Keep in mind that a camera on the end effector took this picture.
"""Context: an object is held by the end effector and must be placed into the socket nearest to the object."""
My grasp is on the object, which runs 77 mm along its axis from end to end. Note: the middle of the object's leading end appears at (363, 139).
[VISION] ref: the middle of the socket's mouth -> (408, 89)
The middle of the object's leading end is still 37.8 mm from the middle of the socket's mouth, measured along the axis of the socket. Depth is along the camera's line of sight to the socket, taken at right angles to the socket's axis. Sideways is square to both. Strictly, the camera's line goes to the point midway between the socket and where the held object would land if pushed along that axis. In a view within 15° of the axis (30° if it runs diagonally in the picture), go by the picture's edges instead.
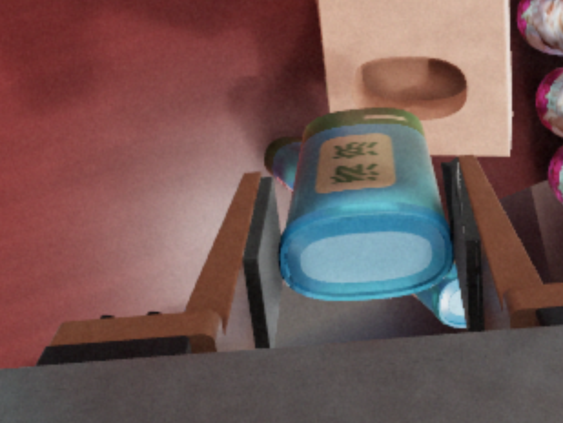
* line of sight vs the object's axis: 20.2 degrees
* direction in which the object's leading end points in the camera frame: [0.00, -0.23, 0.97]
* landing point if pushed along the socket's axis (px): (383, 96)

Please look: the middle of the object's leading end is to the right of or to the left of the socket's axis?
left

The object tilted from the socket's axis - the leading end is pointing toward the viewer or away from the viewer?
away

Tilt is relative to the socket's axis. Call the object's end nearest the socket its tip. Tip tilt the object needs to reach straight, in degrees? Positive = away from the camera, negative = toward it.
-8.6°

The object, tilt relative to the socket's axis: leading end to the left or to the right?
left

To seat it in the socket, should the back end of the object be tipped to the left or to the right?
left

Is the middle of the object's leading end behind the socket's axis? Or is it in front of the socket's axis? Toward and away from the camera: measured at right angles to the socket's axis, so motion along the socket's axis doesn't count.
behind
